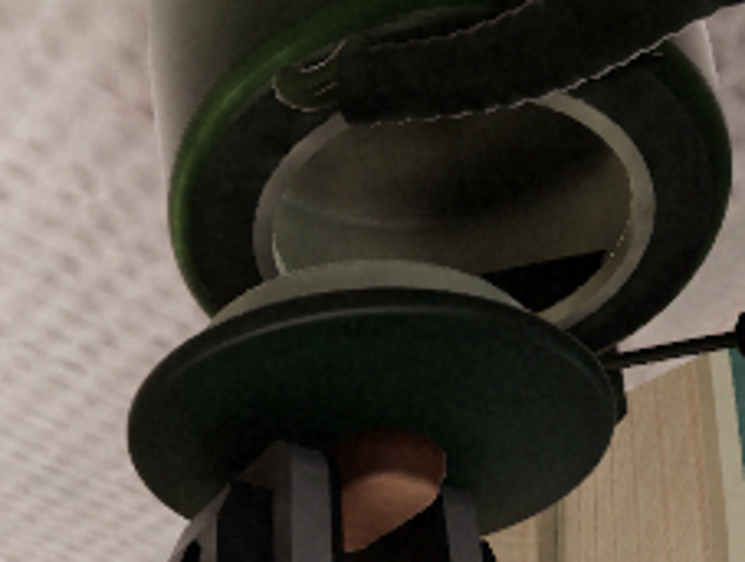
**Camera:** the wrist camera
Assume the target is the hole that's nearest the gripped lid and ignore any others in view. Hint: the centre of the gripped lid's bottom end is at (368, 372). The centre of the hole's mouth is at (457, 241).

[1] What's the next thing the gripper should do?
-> Move the gripped lid 14.3 mm to the right. Then push it straight in.

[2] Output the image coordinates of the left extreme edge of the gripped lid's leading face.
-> (194, 389)

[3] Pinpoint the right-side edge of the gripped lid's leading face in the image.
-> (544, 354)

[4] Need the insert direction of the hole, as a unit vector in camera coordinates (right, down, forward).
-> [-0.07, -0.81, 0.58]

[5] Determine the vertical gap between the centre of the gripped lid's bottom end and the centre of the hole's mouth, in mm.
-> 22.0

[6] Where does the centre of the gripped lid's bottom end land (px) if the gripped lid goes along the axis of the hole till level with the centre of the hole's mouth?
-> (360, 250)
